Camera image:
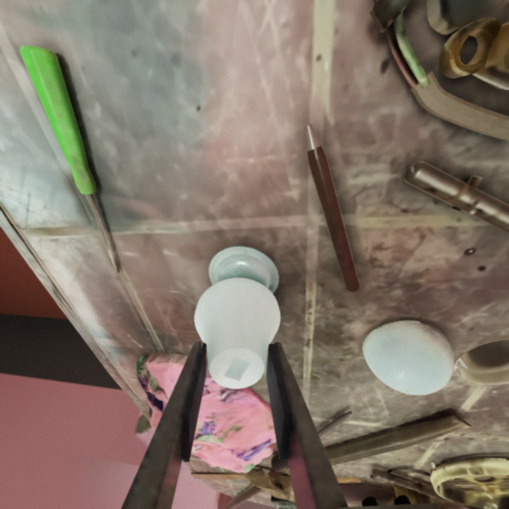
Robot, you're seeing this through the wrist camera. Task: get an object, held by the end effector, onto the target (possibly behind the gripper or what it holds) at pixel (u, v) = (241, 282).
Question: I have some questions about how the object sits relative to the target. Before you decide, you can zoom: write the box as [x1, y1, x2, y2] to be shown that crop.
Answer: [140, 210, 330, 400]
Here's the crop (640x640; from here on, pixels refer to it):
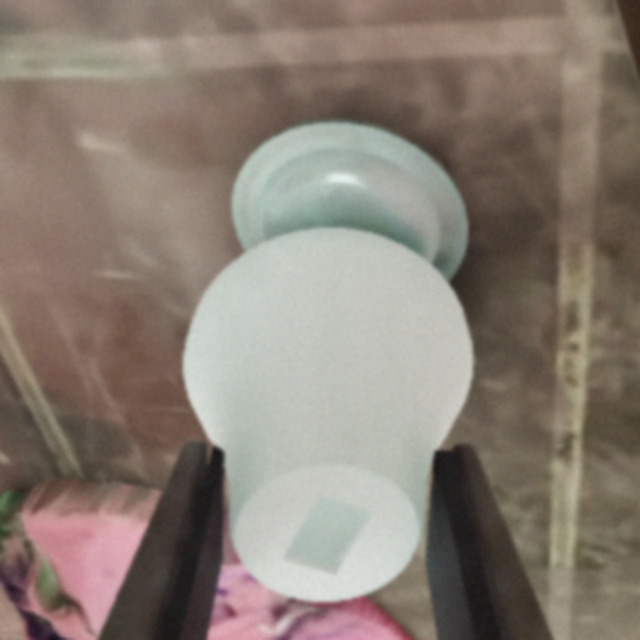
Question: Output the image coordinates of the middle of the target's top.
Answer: [343, 242]
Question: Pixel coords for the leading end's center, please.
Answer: [330, 347]
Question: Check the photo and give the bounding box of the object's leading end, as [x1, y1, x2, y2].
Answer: [191, 225, 465, 453]
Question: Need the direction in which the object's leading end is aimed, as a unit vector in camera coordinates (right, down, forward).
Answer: [-0.06, -0.36, 0.93]
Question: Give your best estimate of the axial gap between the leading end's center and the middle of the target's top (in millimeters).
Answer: 8.8
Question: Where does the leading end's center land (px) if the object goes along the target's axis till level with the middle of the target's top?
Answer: [338, 317]
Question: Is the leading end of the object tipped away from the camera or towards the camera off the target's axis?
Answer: Away
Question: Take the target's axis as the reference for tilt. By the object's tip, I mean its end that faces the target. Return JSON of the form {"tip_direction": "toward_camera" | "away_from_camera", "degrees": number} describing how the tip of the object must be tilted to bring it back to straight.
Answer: {"tip_direction": "toward_camera", "degrees": 13}
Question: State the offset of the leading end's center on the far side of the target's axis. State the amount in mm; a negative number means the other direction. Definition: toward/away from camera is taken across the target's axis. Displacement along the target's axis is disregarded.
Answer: 21.1
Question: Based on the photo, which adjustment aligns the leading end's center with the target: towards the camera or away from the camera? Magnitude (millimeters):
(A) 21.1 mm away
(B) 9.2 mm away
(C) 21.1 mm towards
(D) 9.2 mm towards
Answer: C
